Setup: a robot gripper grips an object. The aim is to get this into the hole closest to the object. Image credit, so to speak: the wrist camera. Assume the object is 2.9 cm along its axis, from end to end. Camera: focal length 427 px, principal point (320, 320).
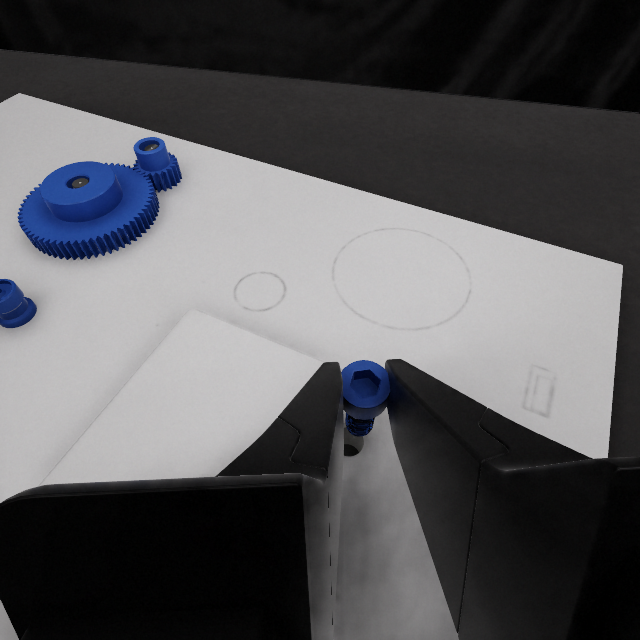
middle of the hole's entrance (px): (348, 441)
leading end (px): (359, 422)
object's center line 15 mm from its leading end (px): (361, 403)
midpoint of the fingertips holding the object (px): (357, 379)
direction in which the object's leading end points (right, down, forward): [0.03, 0.55, 0.84]
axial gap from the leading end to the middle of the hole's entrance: 0.55 cm
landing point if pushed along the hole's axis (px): (357, 430)
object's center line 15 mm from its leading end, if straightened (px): (362, 400)

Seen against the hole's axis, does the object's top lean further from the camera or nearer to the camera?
nearer

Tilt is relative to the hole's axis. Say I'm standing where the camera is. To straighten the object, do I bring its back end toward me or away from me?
Away

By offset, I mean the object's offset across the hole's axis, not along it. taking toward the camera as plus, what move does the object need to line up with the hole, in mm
+4.1 mm

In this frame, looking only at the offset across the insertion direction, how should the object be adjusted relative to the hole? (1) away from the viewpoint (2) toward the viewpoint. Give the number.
2
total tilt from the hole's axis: 4 deg
